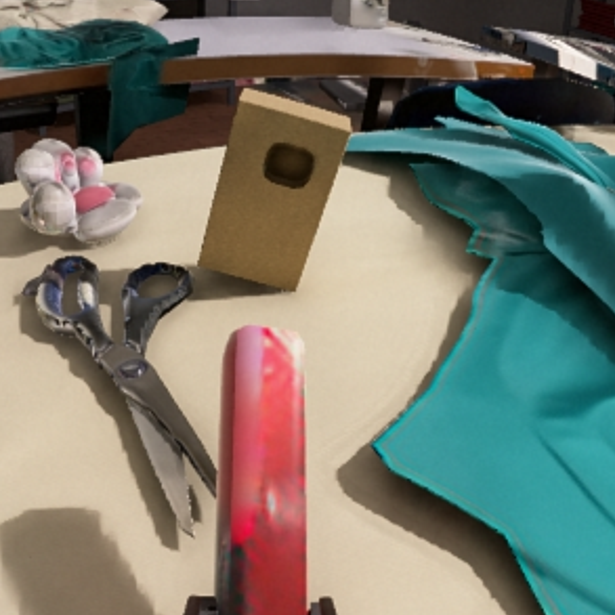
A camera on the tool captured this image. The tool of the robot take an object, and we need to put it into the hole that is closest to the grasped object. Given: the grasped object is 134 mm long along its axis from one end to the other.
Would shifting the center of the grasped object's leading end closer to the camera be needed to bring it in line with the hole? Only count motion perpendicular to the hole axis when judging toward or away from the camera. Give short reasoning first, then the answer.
Leading end at (263, 335), hole at (288, 165)
Gap along the axis ≈ 133.5 mm
Pushed straight in, it lands at (287, 172)
Its miss has a component of 6.5 px farther from the camera
Scale that way ≈ 1.98 px/mm
Offset = 6.5 / 1.98 = 3.3 mm
So: Yes
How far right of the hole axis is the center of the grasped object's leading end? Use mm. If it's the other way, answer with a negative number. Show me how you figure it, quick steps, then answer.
Leading end at (263, 335), hole at (288, 165)
Gap along the axis ≈ 133.5 mm
Pushed straight in, it lands at (287, 172)
Its miss has a component of 0.3 px left
Scale that way ≈ 2.14 px/mm
Offset = 0.3 / 2.14 = 0.1 mm
So: -0.1
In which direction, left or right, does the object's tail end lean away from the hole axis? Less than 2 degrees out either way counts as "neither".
Right
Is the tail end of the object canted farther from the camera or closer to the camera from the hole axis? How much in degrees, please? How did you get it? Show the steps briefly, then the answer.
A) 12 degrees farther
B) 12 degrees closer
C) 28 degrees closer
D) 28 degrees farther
If it were straight, the object would be seen about 35° from end-on
It's seen about 63° from end-on
Its tail end leans 63 - 35 = 28° farther from the camera, so its leading end points closer to the camera
So: D
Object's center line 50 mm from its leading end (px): (261, 512)
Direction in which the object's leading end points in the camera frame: [0.01, -0.90, 0.43]
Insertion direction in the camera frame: [0.09, -0.61, 0.79]
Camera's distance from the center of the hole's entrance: 29.1 cm
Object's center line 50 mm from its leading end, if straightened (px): (244, 467)
